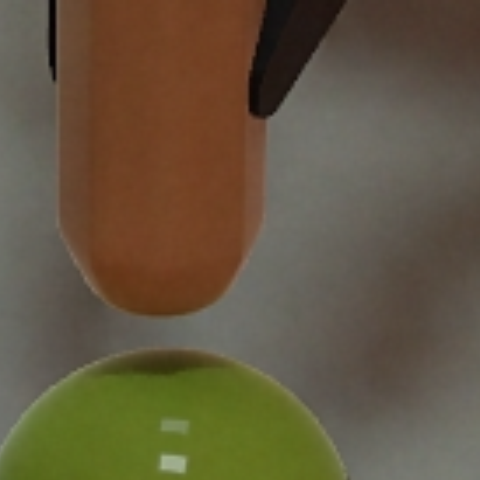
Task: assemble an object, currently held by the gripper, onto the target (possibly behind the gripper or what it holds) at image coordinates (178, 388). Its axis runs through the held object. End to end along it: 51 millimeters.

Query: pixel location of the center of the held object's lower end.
[160, 283]
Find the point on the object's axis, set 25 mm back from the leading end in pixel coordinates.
[162, 44]
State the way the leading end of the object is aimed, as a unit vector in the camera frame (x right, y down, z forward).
[0.01, 0.82, 0.57]
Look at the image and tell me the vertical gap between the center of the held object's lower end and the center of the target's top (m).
0.004 m
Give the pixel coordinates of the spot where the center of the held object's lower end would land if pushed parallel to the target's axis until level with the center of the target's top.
[158, 318]
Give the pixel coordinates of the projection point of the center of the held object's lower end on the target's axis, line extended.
[181, 353]
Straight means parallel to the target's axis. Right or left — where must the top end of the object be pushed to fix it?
It must be pushed to the right.
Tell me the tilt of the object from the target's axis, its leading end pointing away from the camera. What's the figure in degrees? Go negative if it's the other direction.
-6
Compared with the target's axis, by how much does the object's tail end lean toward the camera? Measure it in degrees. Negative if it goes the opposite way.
-6
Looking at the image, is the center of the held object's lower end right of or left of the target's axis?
left
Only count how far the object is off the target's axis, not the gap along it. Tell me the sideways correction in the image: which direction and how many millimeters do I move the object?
Right, 2 mm
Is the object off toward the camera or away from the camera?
away from the camera
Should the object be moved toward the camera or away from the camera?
toward the camera
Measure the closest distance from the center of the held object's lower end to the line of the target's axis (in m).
0.010 m
